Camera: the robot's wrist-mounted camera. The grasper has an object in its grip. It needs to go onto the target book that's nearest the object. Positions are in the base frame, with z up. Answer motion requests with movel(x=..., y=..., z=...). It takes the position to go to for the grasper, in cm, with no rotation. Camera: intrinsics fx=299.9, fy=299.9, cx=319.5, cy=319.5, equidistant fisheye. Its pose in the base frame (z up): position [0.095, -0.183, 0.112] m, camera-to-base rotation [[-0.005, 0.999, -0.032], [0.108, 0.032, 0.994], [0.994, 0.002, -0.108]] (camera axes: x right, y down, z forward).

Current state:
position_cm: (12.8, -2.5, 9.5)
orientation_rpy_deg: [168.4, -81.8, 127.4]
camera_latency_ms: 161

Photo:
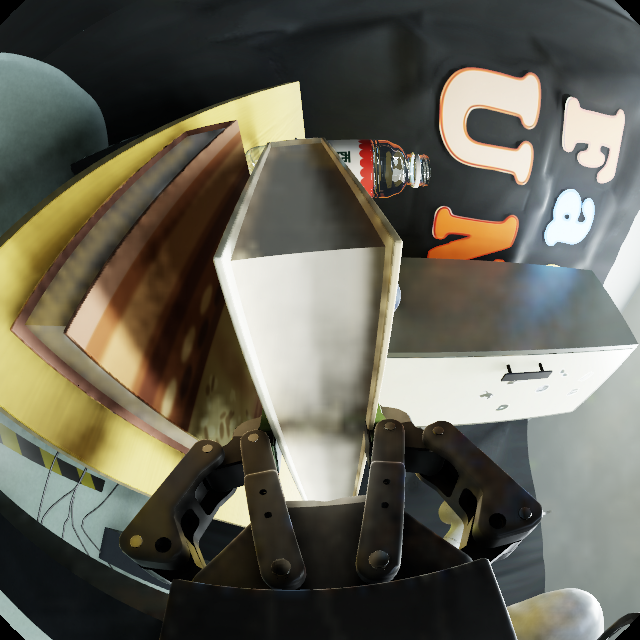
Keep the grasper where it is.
movel(x=12.8, y=-2.5, z=9.5)
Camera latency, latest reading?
161 ms
